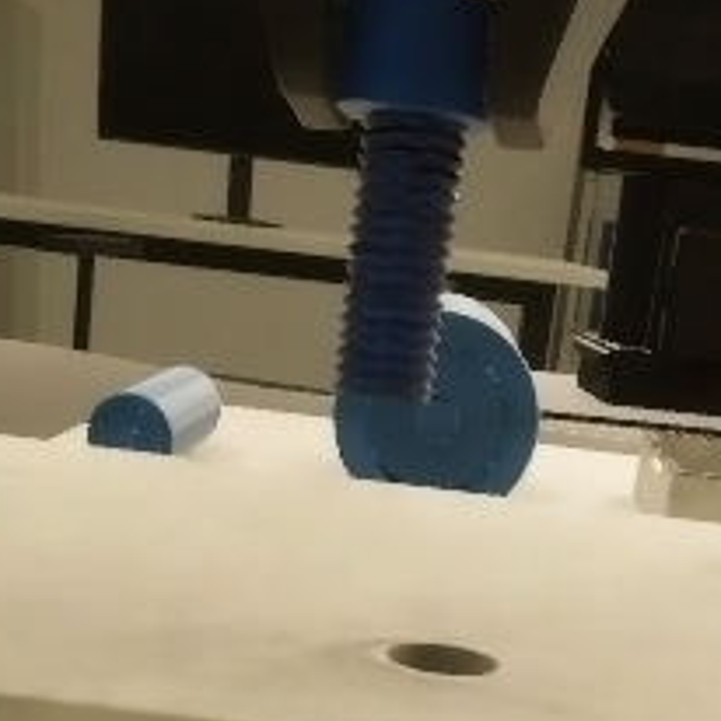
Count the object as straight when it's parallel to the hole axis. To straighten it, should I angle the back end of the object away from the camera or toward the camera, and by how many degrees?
Toward the camera, 6 degrees

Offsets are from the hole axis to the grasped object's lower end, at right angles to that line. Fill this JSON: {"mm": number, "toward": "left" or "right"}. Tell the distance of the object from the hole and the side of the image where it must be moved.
{"mm": 7, "toward": "right"}

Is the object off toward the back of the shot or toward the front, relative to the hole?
Toward the back
